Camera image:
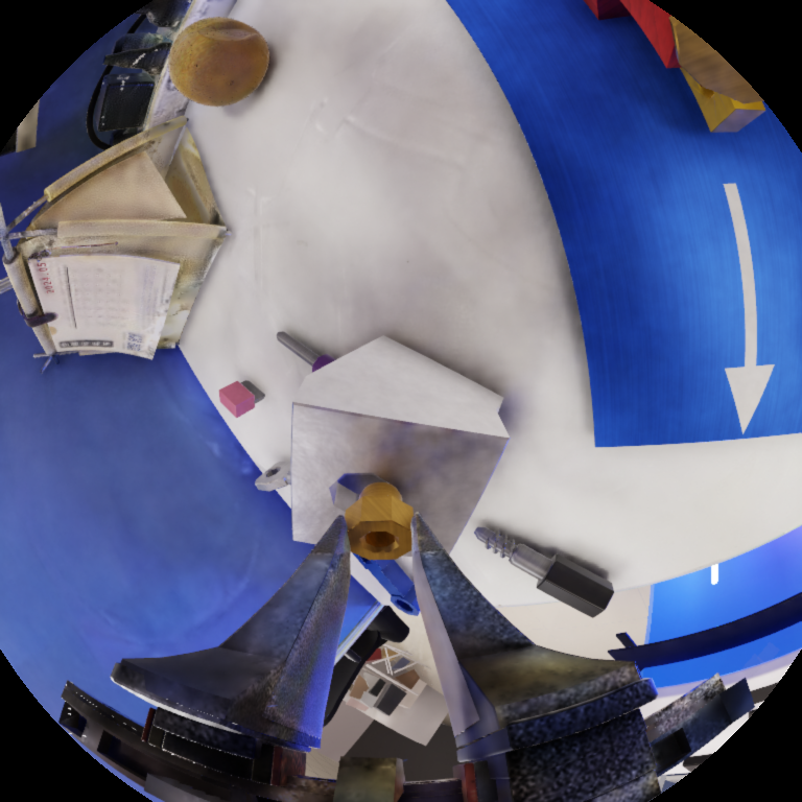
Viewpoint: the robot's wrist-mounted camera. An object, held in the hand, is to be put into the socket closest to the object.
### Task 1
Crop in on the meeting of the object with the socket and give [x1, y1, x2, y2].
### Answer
[290, 410, 460, 580]
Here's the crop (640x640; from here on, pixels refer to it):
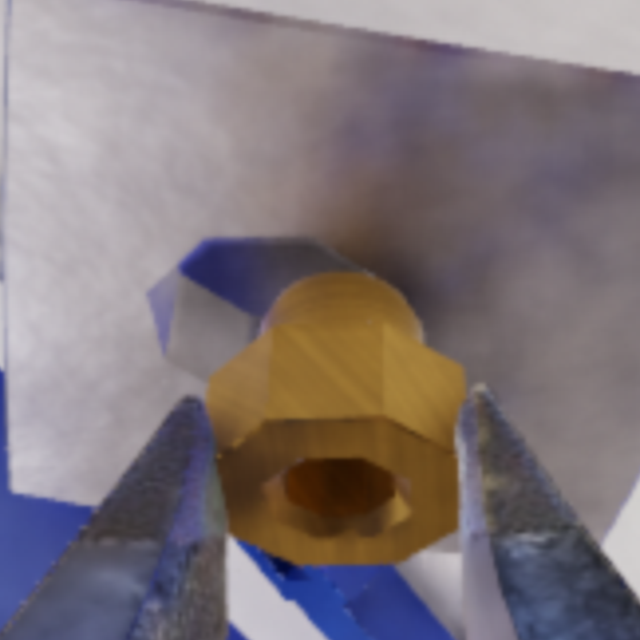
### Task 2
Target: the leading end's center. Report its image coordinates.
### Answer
x=341, y=318
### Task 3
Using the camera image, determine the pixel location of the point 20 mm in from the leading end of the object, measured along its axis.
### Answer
x=338, y=481
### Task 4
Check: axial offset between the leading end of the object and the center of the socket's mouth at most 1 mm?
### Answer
yes
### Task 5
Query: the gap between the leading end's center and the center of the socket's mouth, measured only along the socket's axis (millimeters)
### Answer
0.4 mm
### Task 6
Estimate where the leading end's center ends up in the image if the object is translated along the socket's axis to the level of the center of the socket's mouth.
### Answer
x=342, y=315
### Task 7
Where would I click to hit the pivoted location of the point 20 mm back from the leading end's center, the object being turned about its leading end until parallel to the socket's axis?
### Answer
x=337, y=479
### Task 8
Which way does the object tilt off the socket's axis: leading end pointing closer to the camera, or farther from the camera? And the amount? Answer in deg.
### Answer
closer, 1°
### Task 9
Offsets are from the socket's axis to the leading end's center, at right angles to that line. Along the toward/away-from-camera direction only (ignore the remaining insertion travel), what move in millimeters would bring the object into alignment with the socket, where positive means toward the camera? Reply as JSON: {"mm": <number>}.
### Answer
{"mm": -2.1}
